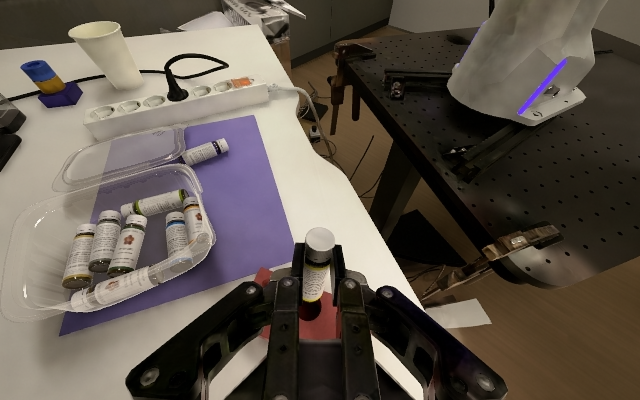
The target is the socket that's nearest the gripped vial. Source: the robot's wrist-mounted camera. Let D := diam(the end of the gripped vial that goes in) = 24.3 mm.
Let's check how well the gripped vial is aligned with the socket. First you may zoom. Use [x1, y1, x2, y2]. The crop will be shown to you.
[250, 220, 390, 360]
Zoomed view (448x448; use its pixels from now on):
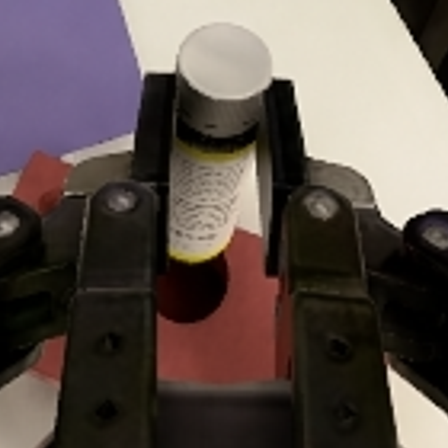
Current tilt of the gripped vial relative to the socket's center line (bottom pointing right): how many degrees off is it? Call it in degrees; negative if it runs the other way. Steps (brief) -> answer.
Bottom at (191, 224)
50 mm back along its center line: (210, 131)
If it were straight, that would be at (188, 162)
The difference has a component of 21.5 px right
At about 4.2 px/mm, that's 21.5 / 4.2 = 5.1 mm
Its top leans asin(5.1 / 50) = 6° that way, so its bottom points left
=> -6
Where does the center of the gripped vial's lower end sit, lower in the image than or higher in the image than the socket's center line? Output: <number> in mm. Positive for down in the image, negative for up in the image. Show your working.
Bottom at (191, 224), socket at (186, 276)
Gap along the axis ≈ 19.9 mm
Pushed straight in, it lands at (192, 243)
Its miss has a component of 33.1 px up in the image
Scale that way ≈ 3.47 px/mm
Offset = 33.1 / 3.47 = 9.5 mm
=> -9.5
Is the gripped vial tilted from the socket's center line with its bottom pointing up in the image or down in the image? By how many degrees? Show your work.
Bottom at (191, 224)
50 mm back along its center line: (210, 131)
If it were straight, that would be at (188, 162)
The difference has a component of 32.9 px up in the image
At about 4.07 px/mm, that's 32.9 / 4.07 = 8.1 mm
Its top leans asin(8.1 / 50) = 9° that way, so its bottom points down in the image
=> down, 9°
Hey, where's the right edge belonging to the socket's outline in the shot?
(229, 276)
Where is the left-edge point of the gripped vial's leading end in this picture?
(150, 222)
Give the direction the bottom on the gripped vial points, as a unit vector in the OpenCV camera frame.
[-0.12, 0.72, 0.69]
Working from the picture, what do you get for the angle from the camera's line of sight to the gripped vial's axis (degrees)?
26°
